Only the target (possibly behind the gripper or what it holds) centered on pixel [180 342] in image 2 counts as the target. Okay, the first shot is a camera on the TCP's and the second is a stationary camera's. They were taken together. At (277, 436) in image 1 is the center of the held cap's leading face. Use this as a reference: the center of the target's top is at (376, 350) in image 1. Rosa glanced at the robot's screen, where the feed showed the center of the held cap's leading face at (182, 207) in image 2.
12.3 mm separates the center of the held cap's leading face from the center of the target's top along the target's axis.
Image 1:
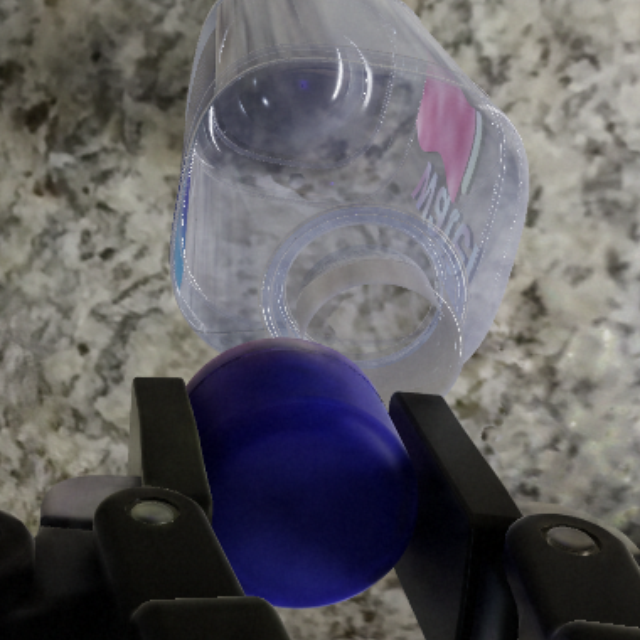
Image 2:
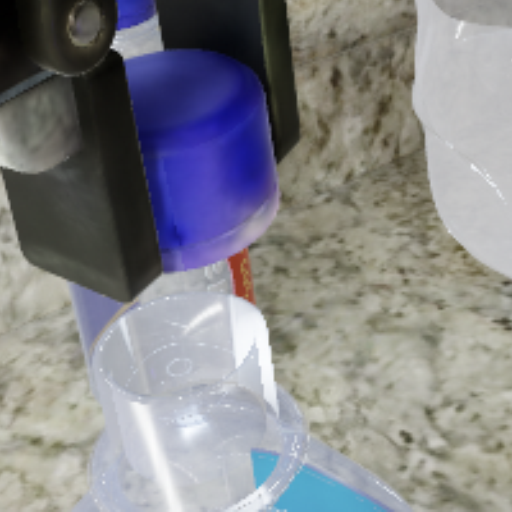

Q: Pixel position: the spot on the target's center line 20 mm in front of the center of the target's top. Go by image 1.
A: (396, 417)

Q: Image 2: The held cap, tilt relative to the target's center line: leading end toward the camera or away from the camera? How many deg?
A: Away, 6 degrees

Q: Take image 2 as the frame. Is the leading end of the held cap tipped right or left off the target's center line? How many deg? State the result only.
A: Right, 1 degree

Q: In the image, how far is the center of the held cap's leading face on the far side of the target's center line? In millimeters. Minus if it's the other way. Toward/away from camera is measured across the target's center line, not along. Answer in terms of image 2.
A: 16.6

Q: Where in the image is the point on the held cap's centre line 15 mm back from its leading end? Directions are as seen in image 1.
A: (294, 489)

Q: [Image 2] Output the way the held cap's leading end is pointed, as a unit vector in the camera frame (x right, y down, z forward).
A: [0.08, 0.88, 0.47]

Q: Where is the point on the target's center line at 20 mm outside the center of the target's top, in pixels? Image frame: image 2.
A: (158, 224)

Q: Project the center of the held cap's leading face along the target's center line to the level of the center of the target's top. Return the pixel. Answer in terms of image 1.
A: (272, 395)

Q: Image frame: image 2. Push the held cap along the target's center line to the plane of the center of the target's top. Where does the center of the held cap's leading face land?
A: (194, 273)
